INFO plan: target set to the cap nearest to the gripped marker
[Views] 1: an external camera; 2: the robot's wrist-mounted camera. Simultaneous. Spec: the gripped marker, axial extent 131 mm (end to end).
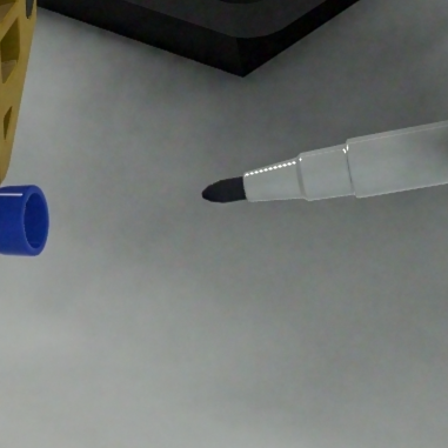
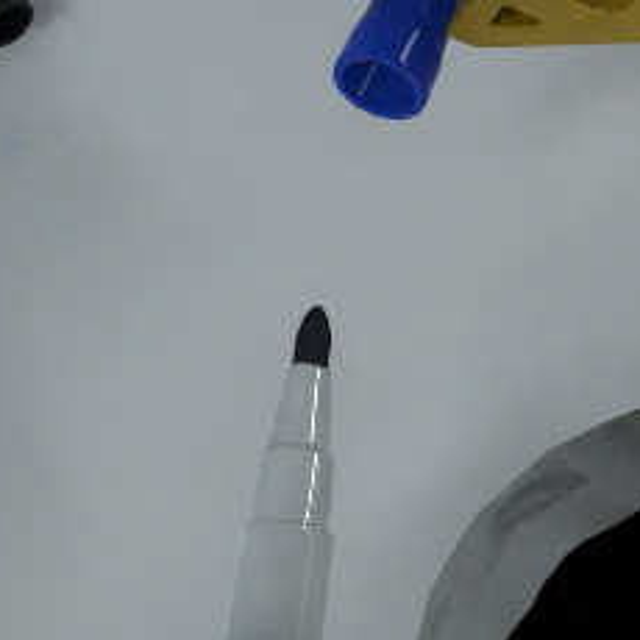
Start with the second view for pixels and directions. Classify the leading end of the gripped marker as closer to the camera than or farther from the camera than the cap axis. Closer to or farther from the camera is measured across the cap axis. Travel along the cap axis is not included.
Closer

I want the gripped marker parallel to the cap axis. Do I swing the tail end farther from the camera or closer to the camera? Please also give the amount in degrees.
Farther, 1.1°

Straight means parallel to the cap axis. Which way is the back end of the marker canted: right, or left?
It's canted right.
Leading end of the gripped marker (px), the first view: (202,195)
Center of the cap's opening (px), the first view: (35,220)
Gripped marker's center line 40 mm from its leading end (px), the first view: (408,158)
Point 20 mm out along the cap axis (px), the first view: (131,220)
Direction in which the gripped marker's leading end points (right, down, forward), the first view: [-0.97, 0.17, 0.16]
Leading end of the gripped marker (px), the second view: (318,306)
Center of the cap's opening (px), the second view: (378,88)
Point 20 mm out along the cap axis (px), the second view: (322,211)
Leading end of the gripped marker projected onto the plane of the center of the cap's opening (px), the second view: (413,92)
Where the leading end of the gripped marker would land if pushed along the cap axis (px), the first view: (40,196)
